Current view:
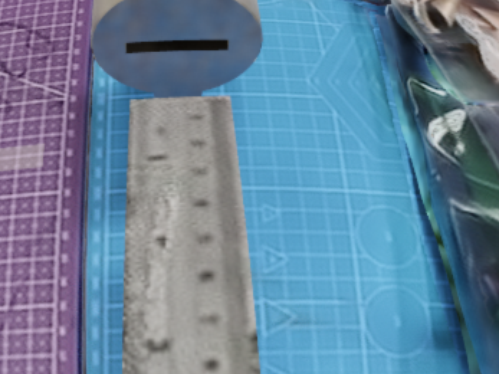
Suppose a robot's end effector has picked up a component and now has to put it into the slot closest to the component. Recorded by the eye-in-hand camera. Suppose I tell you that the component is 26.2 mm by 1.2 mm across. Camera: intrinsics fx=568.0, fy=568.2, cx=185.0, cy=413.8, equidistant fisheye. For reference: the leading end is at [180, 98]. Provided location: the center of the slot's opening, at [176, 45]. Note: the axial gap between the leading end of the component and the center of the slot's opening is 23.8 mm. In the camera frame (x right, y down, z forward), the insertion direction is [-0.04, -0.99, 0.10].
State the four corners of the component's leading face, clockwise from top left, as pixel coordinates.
[130, 100], [230, 95], [229, 99], [130, 103]

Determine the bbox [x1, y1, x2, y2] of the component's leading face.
[130, 95, 230, 103]

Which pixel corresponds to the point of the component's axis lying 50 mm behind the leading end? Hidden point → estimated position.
[186, 247]

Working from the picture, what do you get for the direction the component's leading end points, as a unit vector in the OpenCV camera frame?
[-0.03, -0.95, 0.32]

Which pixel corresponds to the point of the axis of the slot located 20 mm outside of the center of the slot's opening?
[179, 96]

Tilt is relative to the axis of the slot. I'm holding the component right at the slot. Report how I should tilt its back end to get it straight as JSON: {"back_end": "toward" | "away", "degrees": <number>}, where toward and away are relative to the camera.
{"back_end": "away", "degrees": 13}

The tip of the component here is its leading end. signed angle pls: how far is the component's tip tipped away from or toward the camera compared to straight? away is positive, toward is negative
+13°

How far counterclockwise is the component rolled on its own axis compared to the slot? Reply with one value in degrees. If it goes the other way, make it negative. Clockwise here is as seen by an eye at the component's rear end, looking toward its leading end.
1

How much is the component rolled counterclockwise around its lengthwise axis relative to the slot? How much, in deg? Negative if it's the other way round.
1

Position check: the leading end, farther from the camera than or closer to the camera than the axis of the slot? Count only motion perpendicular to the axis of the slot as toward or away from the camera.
Closer
